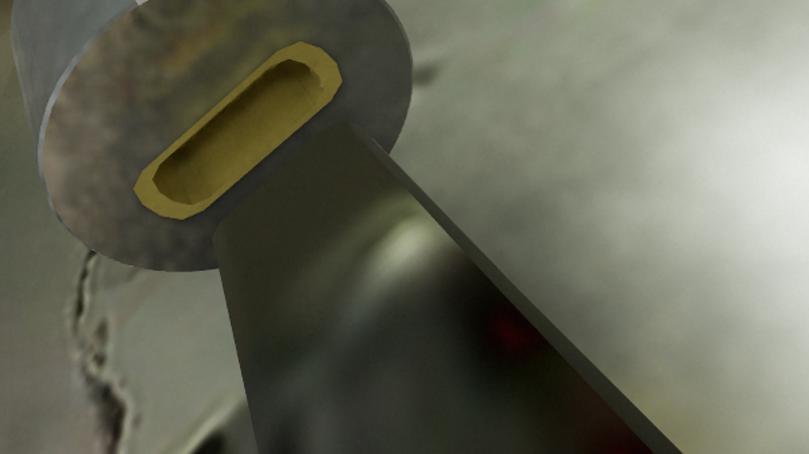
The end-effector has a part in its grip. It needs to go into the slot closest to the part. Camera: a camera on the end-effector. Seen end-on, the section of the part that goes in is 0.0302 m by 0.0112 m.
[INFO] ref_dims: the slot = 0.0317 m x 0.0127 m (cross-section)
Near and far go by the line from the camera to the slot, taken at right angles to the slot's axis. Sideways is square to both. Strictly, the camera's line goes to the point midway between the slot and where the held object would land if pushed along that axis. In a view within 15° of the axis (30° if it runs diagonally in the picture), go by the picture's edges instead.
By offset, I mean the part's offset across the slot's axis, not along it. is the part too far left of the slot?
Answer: no
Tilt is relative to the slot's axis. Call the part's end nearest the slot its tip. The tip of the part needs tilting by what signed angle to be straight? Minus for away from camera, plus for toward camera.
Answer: +9°
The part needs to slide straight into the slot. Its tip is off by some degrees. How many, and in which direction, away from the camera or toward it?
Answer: 9 degrees, away from the camera.
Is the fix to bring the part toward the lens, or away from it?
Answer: Away from the lens, 1 mm.
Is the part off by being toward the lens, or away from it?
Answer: Toward the lens, 1 mm.
